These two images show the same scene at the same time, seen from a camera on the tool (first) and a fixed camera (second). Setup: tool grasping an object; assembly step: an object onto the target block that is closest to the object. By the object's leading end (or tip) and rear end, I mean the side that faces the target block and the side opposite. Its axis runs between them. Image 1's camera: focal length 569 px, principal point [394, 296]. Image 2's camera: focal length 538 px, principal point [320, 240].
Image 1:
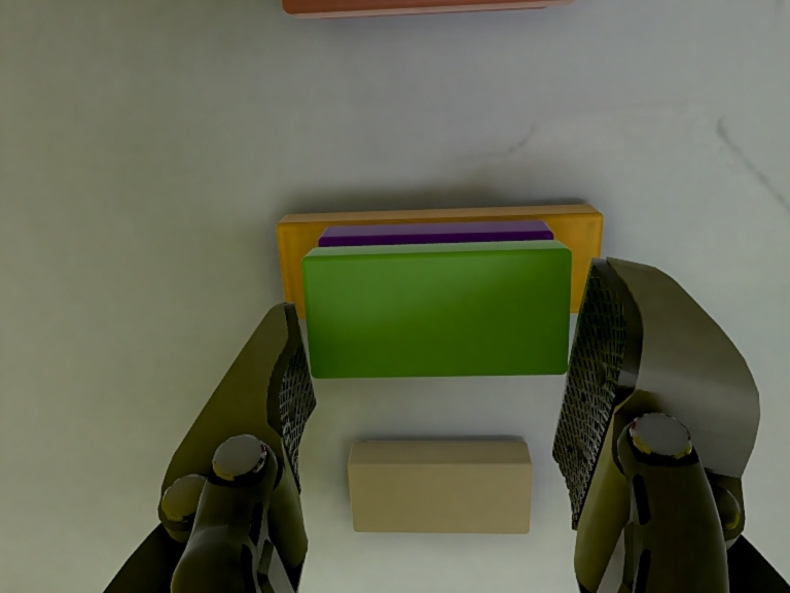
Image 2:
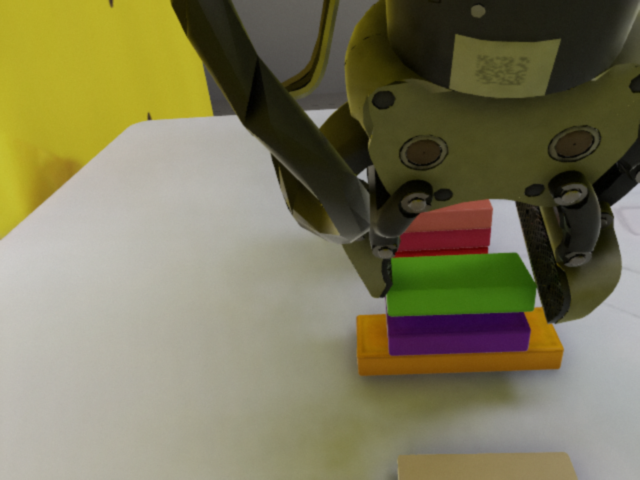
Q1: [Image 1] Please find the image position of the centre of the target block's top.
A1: [435, 289]

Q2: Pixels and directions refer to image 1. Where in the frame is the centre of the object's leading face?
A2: [435, 302]

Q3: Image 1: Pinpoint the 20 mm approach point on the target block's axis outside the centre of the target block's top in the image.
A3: [435, 320]

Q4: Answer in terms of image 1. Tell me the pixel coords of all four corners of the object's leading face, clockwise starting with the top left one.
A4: [310, 246], [560, 238], [556, 355], [320, 360]

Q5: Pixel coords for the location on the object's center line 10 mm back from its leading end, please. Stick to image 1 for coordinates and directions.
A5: [435, 313]

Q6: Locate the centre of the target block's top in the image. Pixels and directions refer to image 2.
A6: [453, 310]

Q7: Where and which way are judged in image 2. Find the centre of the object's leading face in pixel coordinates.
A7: [454, 296]

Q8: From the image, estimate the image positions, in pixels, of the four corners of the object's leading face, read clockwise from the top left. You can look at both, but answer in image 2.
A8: [384, 281], [515, 276], [535, 312], [387, 317]

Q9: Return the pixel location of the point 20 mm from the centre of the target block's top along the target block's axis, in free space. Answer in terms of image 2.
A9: [455, 273]

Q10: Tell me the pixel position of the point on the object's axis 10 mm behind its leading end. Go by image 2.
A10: [455, 276]

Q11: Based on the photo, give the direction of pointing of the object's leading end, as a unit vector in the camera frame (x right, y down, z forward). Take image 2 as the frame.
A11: [0.08, 0.90, 0.44]

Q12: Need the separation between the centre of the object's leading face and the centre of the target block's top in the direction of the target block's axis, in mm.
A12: 8.2

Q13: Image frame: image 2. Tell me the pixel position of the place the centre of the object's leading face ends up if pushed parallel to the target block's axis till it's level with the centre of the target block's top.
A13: [453, 310]

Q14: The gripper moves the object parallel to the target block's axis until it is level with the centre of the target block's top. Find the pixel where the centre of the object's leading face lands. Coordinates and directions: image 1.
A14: [435, 290]

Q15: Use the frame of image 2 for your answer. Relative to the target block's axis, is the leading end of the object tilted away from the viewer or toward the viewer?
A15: toward

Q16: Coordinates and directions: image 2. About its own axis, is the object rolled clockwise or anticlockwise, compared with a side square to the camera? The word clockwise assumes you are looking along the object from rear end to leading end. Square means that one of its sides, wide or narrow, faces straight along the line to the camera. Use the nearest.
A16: anticlockwise

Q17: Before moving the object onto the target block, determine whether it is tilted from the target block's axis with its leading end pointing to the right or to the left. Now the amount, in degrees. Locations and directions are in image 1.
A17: 0.5 degrees left

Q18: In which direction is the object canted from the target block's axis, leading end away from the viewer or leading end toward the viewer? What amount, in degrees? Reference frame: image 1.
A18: 6.1 degrees away

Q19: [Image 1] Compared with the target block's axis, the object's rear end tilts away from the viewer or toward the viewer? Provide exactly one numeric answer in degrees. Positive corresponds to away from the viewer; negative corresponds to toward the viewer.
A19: -6.1

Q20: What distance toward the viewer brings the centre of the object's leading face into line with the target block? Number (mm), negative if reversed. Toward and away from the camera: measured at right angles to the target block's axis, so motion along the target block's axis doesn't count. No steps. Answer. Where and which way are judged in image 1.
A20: 0.2

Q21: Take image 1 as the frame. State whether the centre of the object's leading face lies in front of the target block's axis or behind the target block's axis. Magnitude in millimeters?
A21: 0.2 mm behind
